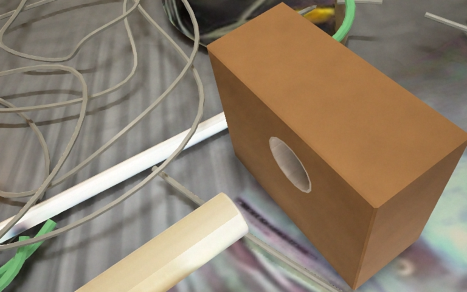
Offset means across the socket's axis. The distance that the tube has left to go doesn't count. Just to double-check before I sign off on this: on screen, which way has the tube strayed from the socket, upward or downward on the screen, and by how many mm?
Downward, 2.5 mm
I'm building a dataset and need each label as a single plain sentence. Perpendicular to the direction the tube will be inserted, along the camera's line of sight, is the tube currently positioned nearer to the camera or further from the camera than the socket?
It is positioned nearer to the camera.
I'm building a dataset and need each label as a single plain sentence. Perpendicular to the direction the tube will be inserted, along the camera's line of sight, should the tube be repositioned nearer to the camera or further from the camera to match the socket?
It should be repositioned further from the camera.
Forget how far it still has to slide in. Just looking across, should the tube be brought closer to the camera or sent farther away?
farther away
